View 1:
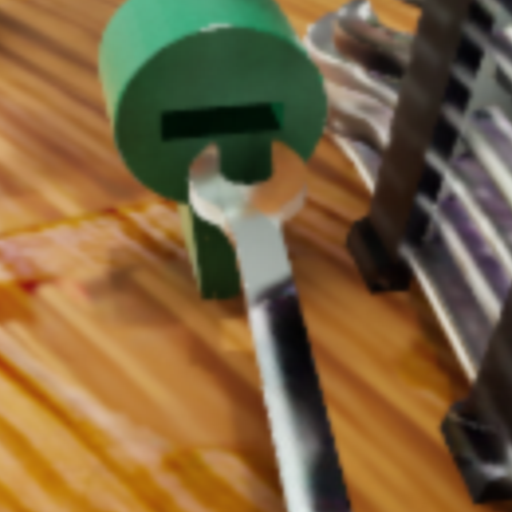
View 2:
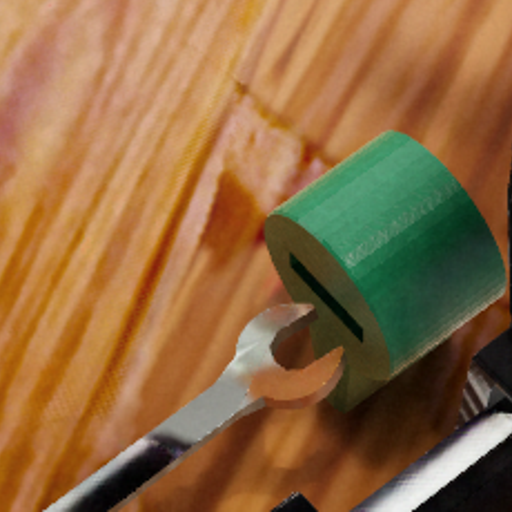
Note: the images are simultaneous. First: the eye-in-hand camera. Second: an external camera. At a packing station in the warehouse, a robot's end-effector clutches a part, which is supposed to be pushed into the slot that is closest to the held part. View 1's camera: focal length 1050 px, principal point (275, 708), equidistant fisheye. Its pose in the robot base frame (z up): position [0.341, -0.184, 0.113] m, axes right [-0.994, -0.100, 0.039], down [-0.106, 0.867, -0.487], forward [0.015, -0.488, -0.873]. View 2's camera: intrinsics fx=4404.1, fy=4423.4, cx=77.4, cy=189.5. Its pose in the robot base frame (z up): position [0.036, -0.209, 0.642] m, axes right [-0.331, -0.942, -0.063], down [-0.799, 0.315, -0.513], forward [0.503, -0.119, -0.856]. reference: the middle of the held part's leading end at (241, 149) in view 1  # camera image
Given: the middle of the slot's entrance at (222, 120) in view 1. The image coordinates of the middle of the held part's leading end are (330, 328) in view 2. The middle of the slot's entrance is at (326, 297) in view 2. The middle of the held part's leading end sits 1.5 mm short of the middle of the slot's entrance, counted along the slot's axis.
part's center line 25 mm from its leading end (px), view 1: (266, 263)
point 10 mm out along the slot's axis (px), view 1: (235, 153)
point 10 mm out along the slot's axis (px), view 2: (277, 333)
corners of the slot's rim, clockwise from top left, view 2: (289, 250), (363, 328), (363, 344), (290, 266)
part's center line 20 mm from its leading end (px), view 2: (228, 402)
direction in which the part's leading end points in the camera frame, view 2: [0.81, -0.58, 0.11]
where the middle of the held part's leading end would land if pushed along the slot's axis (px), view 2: (337, 323)
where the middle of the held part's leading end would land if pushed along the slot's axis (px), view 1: (239, 145)
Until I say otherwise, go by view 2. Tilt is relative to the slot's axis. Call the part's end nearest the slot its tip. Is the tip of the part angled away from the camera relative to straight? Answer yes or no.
no
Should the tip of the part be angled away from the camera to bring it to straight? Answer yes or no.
yes
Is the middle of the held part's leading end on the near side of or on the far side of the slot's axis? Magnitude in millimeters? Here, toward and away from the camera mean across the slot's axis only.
3.1 mm to the far side
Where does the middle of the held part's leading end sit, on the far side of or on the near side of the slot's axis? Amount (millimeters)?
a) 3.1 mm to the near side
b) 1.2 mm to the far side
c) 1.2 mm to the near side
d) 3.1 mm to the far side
d
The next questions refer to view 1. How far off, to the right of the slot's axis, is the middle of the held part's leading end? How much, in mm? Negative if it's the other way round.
+1.0
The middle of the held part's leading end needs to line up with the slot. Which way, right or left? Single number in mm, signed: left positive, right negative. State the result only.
+1.0
